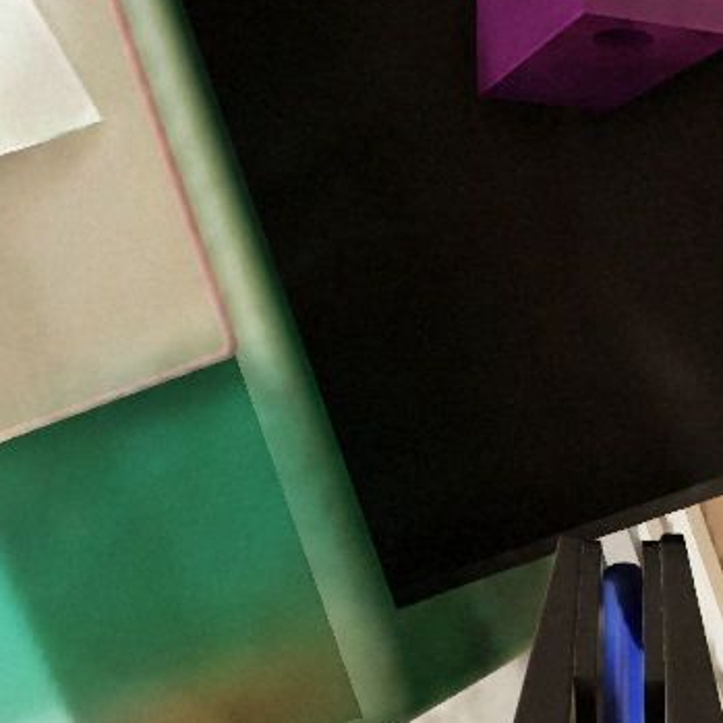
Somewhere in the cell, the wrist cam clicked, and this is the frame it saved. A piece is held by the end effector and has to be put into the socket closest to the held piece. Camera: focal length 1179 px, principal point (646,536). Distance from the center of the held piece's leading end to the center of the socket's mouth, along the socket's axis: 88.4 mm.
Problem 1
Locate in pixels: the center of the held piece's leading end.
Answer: (624,564)

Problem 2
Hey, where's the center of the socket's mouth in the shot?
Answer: (623,38)

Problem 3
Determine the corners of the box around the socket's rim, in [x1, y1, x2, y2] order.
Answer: [591, 28, 654, 48]

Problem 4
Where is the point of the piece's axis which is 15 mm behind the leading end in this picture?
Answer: (623,646)

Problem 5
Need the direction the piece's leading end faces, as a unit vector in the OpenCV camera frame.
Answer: [0.02, -0.99, -0.16]

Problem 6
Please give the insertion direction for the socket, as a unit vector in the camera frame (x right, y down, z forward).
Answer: [0.00, -0.99, -0.11]

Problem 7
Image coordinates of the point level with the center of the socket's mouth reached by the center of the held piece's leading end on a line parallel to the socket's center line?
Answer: (625,44)

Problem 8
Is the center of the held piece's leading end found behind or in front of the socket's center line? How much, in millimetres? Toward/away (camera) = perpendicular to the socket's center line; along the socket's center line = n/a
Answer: behind, 3 mm

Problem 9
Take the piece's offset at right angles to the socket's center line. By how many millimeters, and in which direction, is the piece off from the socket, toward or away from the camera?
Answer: 3 mm away from the camera

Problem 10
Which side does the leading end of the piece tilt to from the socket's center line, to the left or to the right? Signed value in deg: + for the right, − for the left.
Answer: 0.7
